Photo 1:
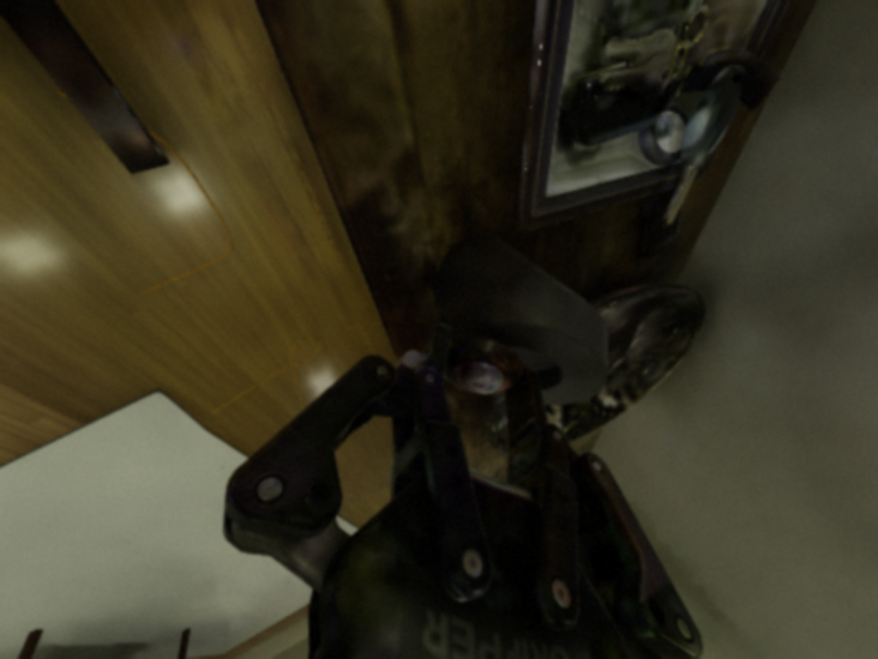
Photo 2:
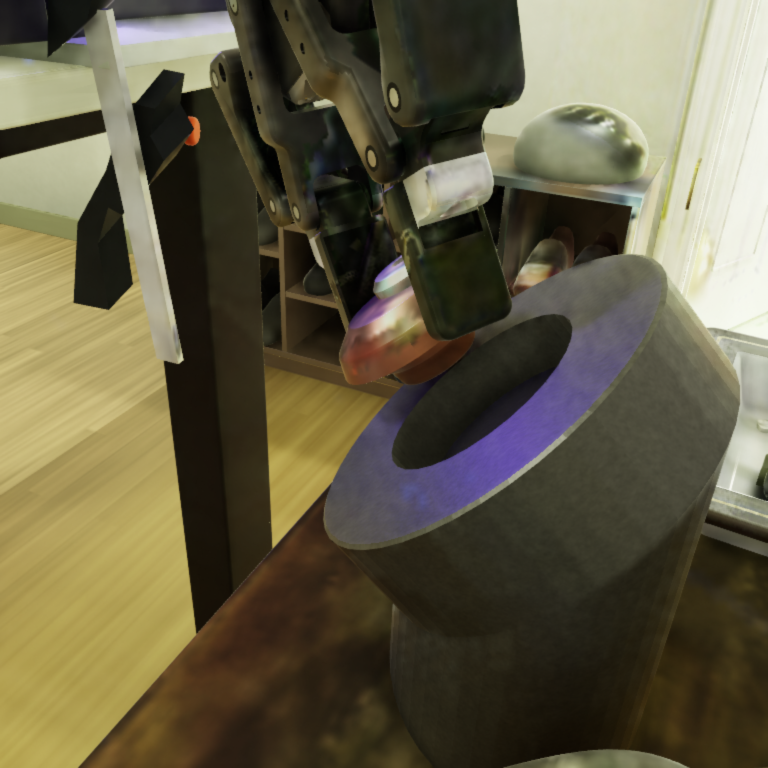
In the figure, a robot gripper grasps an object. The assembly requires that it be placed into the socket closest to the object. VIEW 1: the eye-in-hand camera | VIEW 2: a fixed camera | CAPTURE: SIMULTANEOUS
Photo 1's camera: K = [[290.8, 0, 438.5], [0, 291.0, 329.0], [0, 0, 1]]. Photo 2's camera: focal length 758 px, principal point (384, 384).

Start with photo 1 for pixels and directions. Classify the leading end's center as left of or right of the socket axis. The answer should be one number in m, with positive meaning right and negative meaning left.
-0.023

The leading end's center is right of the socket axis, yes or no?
no

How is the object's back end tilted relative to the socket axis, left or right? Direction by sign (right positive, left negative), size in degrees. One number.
4.2

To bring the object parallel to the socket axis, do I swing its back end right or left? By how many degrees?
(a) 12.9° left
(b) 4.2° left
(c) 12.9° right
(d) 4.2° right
b

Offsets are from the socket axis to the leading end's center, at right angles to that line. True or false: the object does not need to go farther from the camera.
False

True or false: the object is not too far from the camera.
True

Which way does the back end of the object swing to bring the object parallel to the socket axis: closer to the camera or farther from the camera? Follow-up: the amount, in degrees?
farther, 1.2°

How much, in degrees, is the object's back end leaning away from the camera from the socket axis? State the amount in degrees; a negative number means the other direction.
-1.2
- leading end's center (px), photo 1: (480, 345)
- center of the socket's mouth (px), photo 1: (516, 370)
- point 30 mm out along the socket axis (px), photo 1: (507, 416)
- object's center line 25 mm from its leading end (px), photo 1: (473, 385)
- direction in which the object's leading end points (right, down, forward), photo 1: [0.23, -0.80, 0.56]
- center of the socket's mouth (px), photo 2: (477, 388)
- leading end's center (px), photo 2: (440, 359)
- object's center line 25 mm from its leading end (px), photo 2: (387, 286)
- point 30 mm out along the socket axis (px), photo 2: (395, 292)
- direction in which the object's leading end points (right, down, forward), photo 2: [0.58, 0.76, 0.29]
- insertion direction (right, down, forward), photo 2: [0.64, 0.73, 0.25]
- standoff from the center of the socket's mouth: 0.002 m
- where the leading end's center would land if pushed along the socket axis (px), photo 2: (445, 364)
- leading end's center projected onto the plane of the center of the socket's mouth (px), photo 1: (481, 342)
